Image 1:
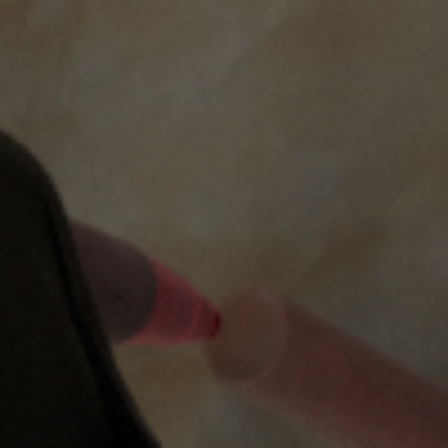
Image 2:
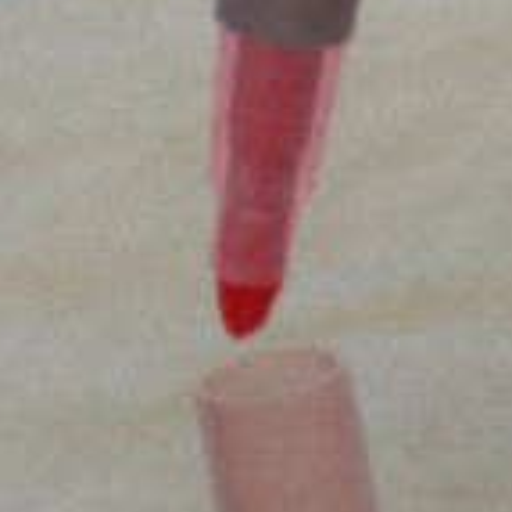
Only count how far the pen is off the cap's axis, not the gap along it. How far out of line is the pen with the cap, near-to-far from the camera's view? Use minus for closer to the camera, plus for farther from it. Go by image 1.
+1.9 mm
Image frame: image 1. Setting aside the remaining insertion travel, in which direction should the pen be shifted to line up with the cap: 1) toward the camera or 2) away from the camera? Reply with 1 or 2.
1
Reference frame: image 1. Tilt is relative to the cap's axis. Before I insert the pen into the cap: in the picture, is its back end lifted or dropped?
Dropped
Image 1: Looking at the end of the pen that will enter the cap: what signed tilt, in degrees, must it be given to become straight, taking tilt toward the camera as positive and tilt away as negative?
18.3°
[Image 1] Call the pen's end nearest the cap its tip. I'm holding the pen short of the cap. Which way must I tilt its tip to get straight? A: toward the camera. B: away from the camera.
A
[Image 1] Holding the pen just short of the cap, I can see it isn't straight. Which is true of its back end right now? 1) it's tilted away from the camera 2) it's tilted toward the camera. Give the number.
2
